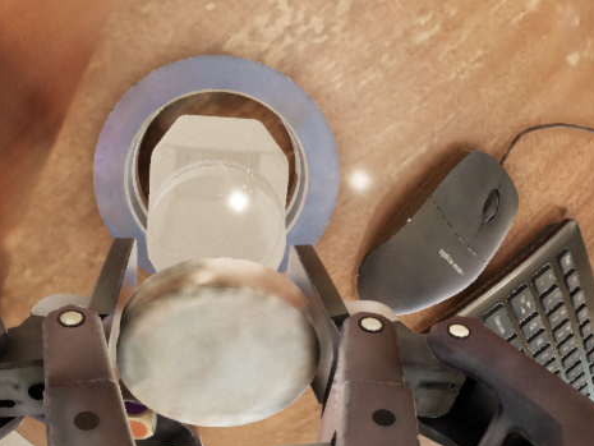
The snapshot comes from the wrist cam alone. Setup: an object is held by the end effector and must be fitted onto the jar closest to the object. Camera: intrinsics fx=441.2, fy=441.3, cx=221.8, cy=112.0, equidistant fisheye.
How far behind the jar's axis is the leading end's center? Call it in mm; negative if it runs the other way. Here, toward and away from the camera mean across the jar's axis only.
16.6
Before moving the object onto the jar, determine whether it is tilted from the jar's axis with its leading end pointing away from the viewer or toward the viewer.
toward
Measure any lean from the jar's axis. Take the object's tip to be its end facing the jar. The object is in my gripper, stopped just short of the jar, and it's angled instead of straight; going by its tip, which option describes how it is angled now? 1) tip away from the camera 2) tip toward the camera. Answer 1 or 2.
2
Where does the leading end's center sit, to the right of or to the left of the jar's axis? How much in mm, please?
right, 0.6 mm
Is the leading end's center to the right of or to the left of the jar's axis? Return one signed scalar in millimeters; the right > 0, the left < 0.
0.6
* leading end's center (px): (217, 337)
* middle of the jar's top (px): (215, 242)
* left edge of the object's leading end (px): (120, 333)
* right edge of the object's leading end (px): (313, 334)
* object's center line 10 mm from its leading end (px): (217, 366)
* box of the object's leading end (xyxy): [121, 255, 313, 399]
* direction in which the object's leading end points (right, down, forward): [-0.02, -0.20, 0.98]
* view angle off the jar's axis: 23°
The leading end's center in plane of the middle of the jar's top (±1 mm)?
no
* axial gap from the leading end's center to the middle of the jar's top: 18.9 mm
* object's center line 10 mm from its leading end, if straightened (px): (217, 363)
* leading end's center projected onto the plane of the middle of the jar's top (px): (217, 298)
